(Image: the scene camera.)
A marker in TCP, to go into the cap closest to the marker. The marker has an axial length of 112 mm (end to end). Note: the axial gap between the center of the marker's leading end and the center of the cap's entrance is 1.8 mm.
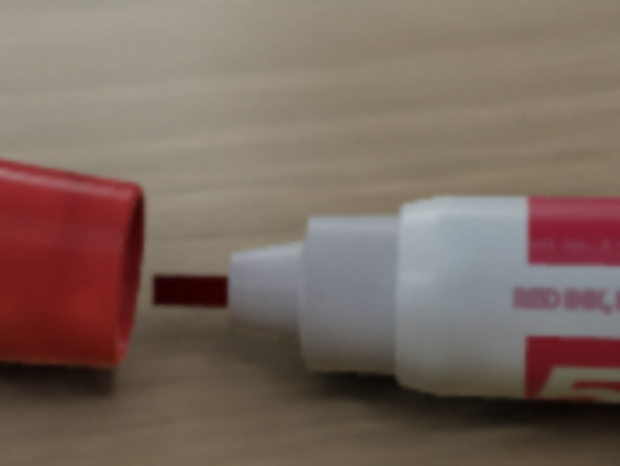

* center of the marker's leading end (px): [154, 289]
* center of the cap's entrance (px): [130, 275]
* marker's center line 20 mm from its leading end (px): [393, 294]
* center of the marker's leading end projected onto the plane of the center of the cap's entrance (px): [133, 287]
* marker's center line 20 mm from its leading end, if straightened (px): [392, 317]

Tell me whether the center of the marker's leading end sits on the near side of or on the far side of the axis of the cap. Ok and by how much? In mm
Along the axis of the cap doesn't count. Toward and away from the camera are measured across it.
Hard to tell from this view: somewhere between 2.0 mm to the near side and 9.0 mm to the far side. A closer look or another angle would help.

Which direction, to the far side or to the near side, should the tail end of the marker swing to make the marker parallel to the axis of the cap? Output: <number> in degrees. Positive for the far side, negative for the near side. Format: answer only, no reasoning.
3

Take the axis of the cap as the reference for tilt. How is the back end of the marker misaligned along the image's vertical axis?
Tilted up

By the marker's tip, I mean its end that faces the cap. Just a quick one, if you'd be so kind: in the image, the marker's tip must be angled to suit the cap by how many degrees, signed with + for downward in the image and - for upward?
-5°
